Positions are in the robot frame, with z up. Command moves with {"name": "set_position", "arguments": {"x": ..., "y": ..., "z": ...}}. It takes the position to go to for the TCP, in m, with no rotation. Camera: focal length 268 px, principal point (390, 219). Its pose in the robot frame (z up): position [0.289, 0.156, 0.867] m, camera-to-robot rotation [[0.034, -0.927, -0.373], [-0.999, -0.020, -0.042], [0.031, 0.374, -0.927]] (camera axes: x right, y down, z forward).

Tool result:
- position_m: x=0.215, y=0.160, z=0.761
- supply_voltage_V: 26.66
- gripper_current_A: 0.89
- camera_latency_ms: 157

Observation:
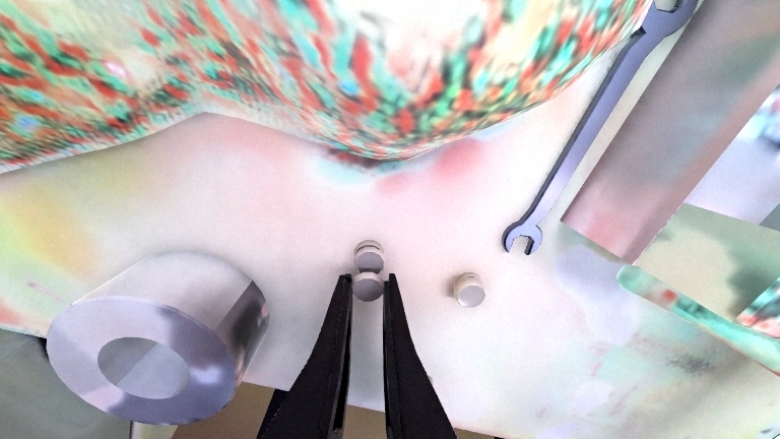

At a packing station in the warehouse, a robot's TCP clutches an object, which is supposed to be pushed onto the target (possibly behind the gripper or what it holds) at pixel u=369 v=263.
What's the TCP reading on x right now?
0.215

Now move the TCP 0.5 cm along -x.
{"name": "set_position", "arguments": {"x": 0.210, "y": 0.160, "z": 0.761}}

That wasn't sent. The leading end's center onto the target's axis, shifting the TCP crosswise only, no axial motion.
{"name": "set_position", "arguments": {"x": 0.221, "y": 0.160, "z": 0.761}}
